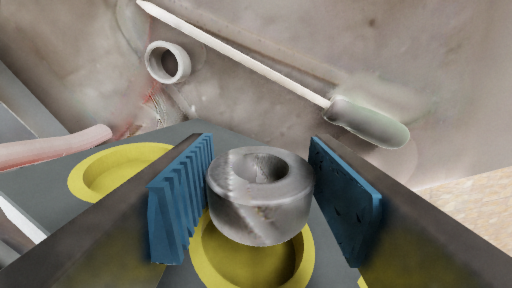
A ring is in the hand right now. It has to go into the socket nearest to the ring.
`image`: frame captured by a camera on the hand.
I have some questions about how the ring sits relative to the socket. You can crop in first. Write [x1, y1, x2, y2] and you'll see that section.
[150, 108, 330, 288]
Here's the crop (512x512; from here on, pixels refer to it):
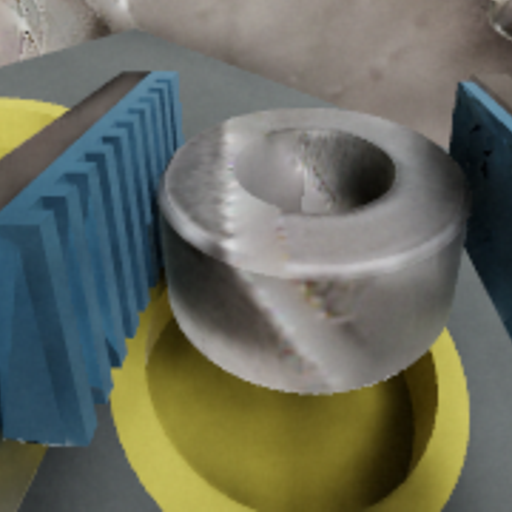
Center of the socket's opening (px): (296, 337)
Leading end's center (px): (310, 264)
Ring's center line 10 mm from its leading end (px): (312, 211)
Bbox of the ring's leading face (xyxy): [168, 189, 452, 398]
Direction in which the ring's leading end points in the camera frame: [-0.02, 0.93, 0.38]
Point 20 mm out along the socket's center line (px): (328, 239)
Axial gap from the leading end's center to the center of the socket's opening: 8.2 mm
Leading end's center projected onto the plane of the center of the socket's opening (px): (299, 300)
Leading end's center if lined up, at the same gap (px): (308, 300)
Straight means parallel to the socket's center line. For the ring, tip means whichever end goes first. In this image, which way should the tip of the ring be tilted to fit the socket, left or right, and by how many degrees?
Left, 12 degrees
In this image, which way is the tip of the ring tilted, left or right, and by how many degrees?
Right, 12 degrees
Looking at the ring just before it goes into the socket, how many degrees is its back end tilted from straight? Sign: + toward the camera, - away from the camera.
-2°
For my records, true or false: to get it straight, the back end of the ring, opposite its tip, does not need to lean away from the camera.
True
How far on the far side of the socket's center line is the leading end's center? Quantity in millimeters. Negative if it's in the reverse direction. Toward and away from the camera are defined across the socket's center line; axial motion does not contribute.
6.7
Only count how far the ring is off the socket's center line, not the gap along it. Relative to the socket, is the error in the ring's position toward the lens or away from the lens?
Away from the lens
